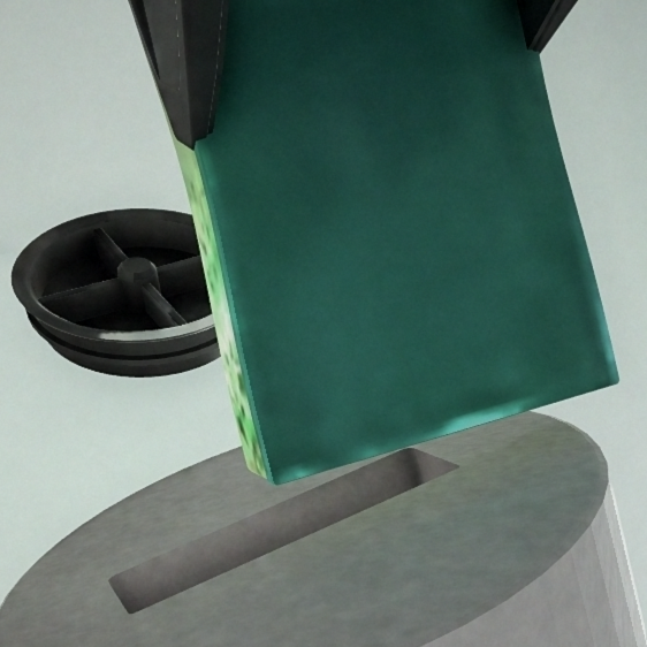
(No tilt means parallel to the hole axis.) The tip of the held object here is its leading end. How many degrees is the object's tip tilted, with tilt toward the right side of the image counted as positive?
-3°
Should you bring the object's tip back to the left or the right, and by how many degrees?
The right, 3°
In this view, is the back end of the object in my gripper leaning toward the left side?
No
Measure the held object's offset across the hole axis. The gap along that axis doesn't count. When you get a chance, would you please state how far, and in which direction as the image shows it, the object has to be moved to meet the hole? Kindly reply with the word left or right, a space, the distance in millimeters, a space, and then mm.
left 32.3 mm
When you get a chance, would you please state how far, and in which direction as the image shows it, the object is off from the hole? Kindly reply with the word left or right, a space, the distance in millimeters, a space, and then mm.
right 32.3 mm
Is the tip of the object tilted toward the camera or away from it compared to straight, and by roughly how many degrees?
Toward the camera, 9°
